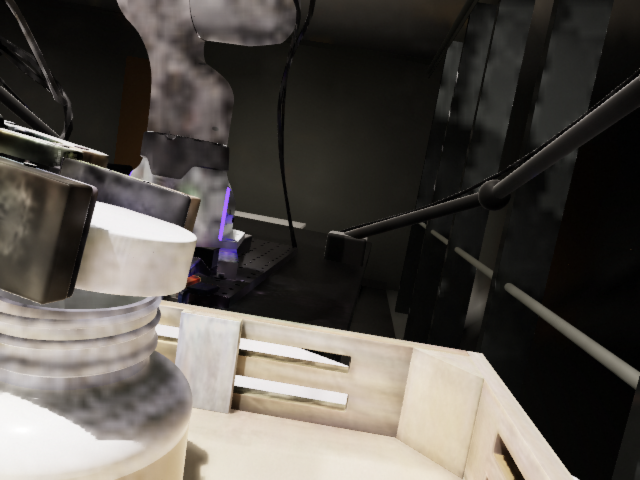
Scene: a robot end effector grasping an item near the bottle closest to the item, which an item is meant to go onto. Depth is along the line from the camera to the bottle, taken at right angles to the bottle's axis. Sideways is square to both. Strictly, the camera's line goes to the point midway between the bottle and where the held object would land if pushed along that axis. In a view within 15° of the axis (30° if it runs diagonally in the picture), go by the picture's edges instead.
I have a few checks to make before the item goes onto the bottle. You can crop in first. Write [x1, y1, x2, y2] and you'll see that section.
[0, 120, 280, 400]
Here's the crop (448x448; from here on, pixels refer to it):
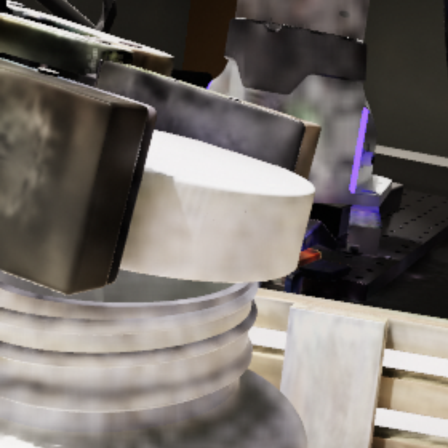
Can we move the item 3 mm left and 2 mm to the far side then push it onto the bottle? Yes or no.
No. Tilt the item's rear end 8° left, pivoting on its bottom. Then make that move, and slide it straight on.
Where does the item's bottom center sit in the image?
[150, 233]
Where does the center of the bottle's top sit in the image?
[126, 267]
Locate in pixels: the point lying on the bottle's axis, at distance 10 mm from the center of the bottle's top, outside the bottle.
[132, 197]
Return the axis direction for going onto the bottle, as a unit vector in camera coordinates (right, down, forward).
[-0.15, 0.98, 0.14]
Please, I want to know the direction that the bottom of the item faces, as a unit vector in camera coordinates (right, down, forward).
[-0.28, 0.96, 0.08]
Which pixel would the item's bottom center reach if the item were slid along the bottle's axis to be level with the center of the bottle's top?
[147, 272]
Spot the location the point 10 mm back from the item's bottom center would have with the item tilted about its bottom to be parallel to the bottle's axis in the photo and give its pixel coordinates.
[157, 161]
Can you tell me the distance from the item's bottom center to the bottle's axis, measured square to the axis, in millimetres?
4 mm
